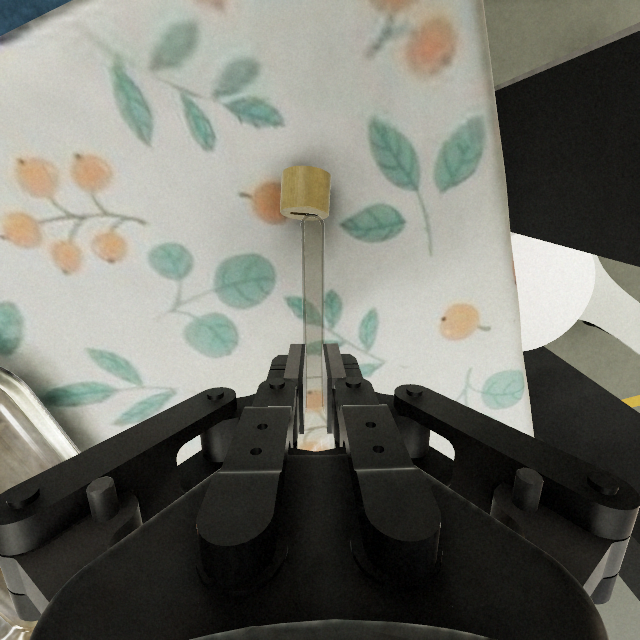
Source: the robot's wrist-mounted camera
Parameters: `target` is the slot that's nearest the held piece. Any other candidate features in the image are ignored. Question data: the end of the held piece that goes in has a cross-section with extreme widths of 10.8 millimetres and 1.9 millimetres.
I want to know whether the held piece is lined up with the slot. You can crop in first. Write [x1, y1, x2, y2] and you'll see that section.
[270, 170, 370, 270]
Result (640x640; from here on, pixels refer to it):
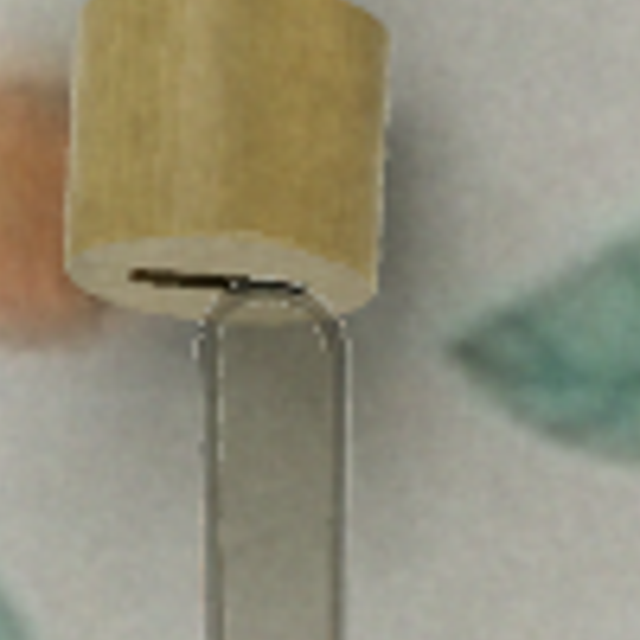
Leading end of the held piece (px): (272, 280)
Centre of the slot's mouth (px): (220, 283)
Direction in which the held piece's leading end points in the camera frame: [-0.01, -1.00, 0.00]
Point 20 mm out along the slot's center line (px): (203, 563)
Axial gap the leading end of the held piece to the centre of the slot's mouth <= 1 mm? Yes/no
Yes
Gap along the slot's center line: 0.7 mm
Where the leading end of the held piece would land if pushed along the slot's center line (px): (273, 270)
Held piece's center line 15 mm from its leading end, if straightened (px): (259, 495)
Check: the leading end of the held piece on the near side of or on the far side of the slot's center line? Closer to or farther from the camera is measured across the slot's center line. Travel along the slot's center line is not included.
Near side
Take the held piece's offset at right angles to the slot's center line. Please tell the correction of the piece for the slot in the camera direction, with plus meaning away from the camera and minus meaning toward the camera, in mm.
+4.3 mm
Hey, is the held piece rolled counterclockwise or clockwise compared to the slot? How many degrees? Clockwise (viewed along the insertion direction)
14° clockwise
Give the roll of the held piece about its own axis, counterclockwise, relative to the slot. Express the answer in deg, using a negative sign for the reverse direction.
-14
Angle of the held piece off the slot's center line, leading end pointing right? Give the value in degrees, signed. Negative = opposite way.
-4
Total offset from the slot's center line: 5.7 mm
